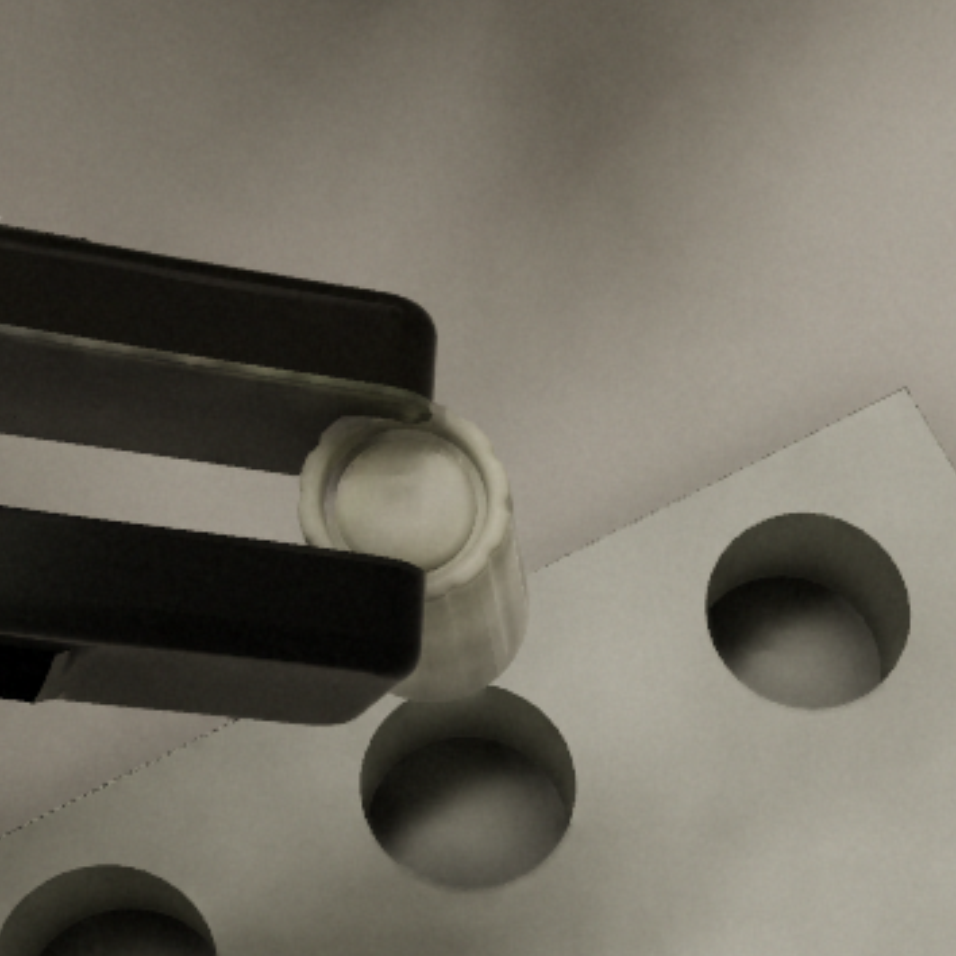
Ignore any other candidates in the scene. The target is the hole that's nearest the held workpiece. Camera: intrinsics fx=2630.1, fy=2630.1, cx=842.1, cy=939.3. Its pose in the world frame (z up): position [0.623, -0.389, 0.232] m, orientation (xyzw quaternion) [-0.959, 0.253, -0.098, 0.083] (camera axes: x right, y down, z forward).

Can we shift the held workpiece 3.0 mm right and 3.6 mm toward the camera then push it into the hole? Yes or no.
No. Tilt the held workpiece's tail end 3° right and 5° away from the camera, pivoting on its lower end. Then make that move, and slide it straight in.
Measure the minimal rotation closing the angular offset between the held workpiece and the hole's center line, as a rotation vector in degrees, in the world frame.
[-3, 5, 0]
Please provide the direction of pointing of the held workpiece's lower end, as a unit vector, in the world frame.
[0.09, 0.05, -0.99]
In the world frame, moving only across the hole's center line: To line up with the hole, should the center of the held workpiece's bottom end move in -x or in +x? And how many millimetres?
+x, 0.9 mm
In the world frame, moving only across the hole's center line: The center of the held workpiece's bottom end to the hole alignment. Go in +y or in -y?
-y
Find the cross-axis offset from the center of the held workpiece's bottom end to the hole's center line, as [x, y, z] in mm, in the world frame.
[0.9, -4.6, 0.0]
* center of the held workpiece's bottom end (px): (432, 607)
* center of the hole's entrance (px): (468, 785)
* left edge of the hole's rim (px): (359, 783)
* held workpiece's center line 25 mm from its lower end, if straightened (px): (430, 478)
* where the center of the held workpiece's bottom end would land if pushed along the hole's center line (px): (434, 744)
